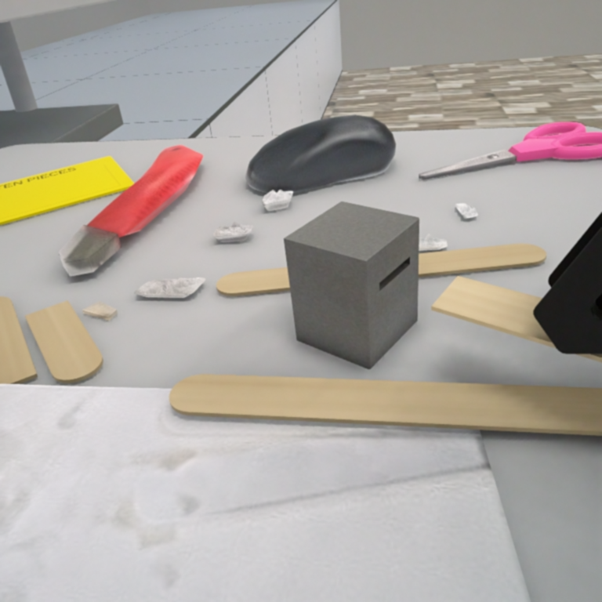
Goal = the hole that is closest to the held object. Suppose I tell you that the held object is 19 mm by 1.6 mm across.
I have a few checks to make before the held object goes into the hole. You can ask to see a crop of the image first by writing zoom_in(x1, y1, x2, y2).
zoom_in(370, 170, 600, 400)
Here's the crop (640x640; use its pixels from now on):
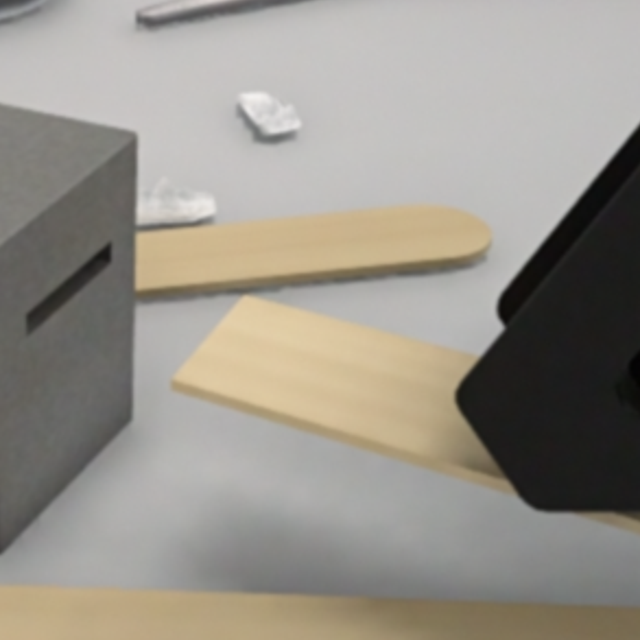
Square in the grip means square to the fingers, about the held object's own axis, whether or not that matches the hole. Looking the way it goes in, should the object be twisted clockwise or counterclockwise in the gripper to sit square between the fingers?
It should be twisted clockwise in the gripper.
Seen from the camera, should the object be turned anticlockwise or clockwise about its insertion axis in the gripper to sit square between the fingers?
Clockwise
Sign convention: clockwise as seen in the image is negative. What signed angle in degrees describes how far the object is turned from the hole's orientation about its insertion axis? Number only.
4
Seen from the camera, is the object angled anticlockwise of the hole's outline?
Yes
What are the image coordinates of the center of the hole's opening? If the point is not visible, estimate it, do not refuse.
(70, 287)
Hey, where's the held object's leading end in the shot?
(208, 341)
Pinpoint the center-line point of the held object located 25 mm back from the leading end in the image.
(422, 401)
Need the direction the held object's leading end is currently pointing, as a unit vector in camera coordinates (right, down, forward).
[-0.78, -0.27, 0.56]
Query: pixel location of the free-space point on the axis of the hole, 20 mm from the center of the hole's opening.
(220, 329)
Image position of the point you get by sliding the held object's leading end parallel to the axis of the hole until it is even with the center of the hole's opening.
(68, 301)
